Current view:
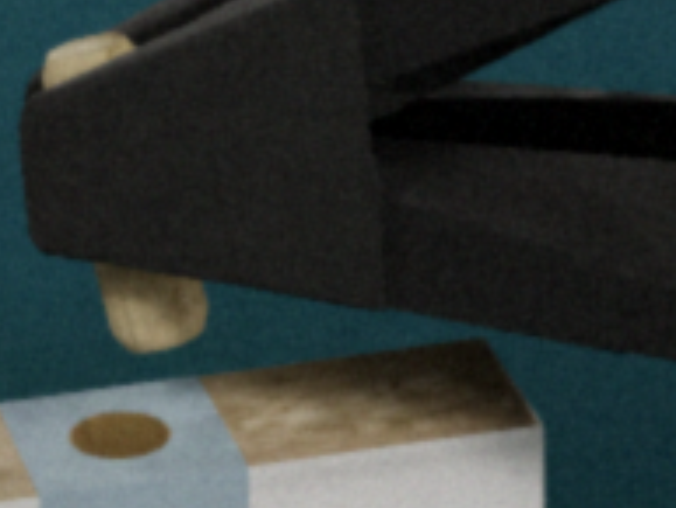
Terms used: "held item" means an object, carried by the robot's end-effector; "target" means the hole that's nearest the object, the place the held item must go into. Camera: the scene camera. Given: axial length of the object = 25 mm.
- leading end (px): (165, 337)
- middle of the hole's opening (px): (119, 435)
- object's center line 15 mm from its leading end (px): (117, 162)
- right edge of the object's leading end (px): (213, 325)
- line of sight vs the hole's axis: 62°
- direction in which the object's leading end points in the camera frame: [0.27, 0.93, 0.23]
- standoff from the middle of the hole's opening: 4.7 mm
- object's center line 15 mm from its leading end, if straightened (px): (157, 168)
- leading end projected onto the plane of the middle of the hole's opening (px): (167, 389)
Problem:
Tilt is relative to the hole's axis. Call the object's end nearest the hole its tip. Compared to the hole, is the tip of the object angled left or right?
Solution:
Right.
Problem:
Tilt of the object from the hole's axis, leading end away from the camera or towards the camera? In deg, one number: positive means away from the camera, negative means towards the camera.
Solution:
-11
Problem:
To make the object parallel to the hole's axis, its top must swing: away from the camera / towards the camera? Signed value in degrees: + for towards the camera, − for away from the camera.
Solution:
11
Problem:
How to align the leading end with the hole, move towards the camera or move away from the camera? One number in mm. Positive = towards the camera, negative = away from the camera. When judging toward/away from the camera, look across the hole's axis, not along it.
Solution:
7.5
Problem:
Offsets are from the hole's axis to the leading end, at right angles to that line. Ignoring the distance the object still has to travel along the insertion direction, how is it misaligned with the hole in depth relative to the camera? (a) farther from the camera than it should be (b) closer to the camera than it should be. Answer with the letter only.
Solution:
a
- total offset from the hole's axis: 8.5 mm
